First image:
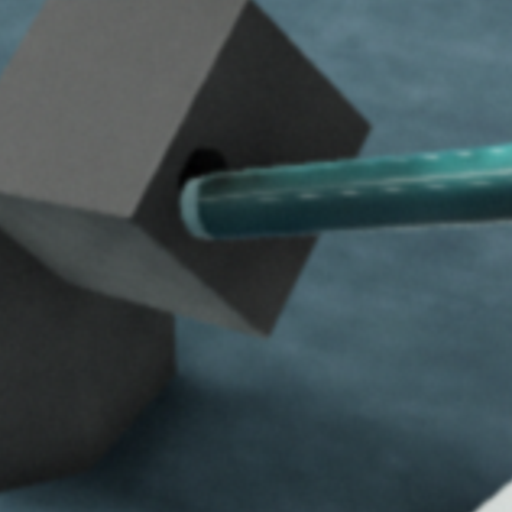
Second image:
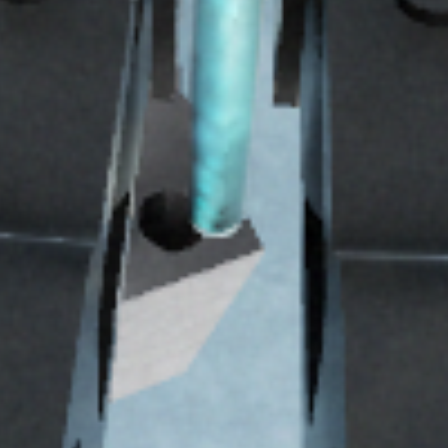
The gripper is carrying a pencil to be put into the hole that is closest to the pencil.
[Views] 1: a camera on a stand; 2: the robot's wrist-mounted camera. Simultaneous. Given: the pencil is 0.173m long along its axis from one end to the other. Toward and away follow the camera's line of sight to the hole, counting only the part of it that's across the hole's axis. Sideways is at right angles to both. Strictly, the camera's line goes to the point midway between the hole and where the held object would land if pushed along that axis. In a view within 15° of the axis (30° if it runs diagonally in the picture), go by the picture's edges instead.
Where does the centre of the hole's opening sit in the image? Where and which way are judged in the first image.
[205, 182]
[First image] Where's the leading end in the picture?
[193, 208]
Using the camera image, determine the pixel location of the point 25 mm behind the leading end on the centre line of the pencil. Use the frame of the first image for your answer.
[416, 191]
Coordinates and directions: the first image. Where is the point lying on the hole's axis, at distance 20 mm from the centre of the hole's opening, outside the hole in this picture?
[354, 205]
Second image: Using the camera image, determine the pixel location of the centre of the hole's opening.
[171, 220]
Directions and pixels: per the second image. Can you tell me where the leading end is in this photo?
[215, 213]
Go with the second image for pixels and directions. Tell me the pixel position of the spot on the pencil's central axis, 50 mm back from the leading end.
[227, 13]
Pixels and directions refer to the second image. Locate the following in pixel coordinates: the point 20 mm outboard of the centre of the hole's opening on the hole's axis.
[218, 139]
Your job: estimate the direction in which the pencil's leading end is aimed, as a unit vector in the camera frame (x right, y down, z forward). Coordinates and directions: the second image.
[-0.05, 0.54, 0.84]
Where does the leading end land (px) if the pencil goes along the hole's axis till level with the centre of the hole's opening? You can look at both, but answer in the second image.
[210, 222]
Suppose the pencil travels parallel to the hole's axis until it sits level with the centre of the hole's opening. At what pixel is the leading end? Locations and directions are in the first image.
[178, 205]
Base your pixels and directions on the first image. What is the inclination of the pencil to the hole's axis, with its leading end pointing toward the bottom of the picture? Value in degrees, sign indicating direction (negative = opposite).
12
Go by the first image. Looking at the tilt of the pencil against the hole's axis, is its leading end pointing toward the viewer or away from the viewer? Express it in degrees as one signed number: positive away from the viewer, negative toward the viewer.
-9
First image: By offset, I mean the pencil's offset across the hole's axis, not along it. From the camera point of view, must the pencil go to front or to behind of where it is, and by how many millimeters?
To behind, 3.5 mm
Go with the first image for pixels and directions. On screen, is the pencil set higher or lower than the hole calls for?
lower
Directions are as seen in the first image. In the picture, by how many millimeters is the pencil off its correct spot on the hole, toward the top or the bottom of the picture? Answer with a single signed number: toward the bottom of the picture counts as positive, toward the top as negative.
+3.1 mm
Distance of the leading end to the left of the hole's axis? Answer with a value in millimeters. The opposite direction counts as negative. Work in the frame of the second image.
-4.0
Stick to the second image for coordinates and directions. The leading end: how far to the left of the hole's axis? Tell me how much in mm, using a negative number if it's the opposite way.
-4.0
